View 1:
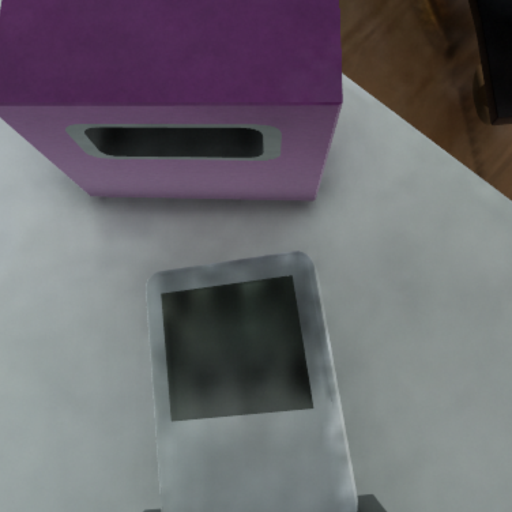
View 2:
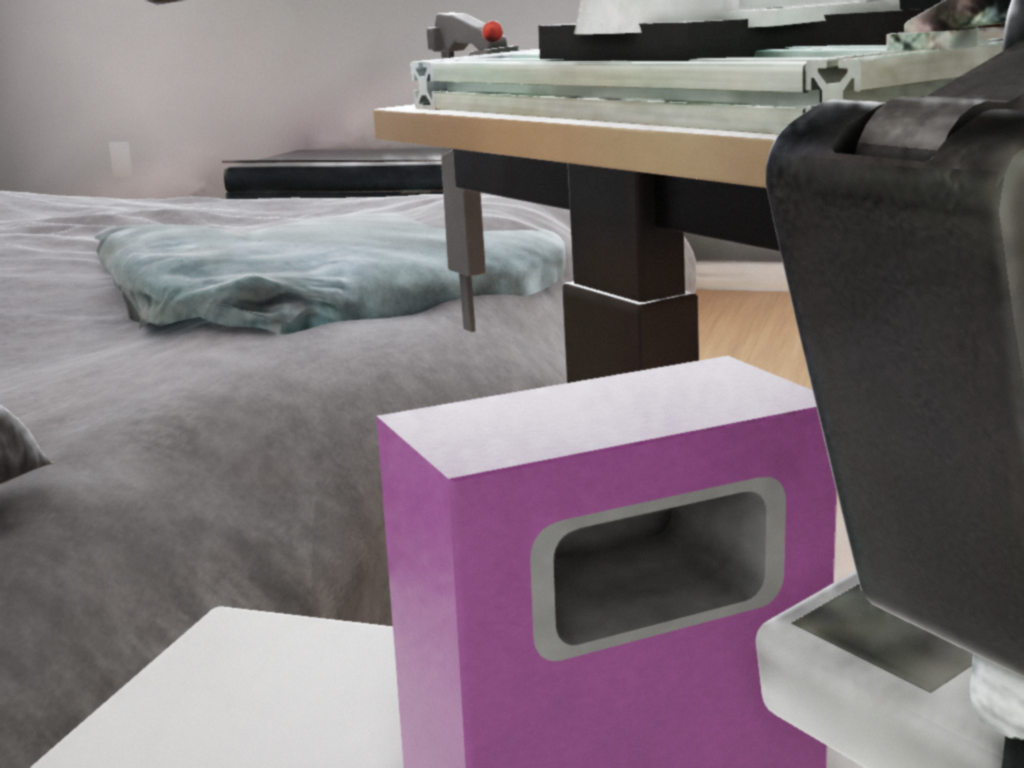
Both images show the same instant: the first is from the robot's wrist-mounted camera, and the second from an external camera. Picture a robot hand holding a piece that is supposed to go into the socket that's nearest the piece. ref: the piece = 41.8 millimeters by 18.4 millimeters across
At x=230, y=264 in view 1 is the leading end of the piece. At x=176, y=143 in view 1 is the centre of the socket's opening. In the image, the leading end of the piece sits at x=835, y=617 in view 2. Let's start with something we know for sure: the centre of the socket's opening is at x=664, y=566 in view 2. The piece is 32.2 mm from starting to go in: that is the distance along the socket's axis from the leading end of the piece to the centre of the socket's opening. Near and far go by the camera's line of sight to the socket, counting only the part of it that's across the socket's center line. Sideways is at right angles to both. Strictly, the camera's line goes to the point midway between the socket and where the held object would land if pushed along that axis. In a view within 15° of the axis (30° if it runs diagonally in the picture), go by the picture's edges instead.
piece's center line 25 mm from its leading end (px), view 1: x=243, y=370
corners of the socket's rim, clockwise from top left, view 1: x=79, y=127, x=262, y=127, x=263, y=157, x=103, y=156
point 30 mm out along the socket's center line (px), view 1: x=168, y=253
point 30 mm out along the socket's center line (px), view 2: x=753, y=632
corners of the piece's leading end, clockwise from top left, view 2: x=747, y=625, x=908, y=533, x=913, y=611, x=757, y=706
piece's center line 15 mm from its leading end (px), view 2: x=903, y=650
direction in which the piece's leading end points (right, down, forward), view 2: [-0.54, -0.21, 0.81]
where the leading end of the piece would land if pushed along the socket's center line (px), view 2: x=732, y=550
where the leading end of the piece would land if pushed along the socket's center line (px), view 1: x=233, y=143

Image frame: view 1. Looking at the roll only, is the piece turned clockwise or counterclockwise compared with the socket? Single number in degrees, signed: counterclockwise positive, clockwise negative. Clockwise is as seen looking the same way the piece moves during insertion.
8.3

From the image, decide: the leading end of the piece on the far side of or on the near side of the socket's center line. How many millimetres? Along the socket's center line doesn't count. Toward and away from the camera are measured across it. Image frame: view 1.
near side, 1.8 mm

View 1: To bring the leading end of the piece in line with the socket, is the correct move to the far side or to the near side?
far side

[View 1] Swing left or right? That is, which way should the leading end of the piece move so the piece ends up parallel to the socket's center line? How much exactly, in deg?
right, 8.8°

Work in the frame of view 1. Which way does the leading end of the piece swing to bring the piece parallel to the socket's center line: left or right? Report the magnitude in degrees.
right, 8.8°

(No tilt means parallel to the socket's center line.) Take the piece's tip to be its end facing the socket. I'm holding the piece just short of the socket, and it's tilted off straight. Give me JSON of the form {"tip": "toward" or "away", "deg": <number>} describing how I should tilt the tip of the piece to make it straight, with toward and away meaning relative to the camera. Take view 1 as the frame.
{"tip": "toward", "deg": 2.1}

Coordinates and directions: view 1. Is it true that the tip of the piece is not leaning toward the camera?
Yes

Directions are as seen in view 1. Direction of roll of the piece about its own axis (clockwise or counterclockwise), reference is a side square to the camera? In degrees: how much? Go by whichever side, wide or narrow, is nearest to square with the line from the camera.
counterclockwise, 11.0°

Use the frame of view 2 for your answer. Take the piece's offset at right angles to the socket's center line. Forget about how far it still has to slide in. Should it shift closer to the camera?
Yes

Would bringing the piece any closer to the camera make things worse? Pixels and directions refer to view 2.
No

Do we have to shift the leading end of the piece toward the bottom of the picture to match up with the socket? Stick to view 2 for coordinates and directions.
yes

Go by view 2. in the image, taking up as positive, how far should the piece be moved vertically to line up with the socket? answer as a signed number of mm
-10.3 mm
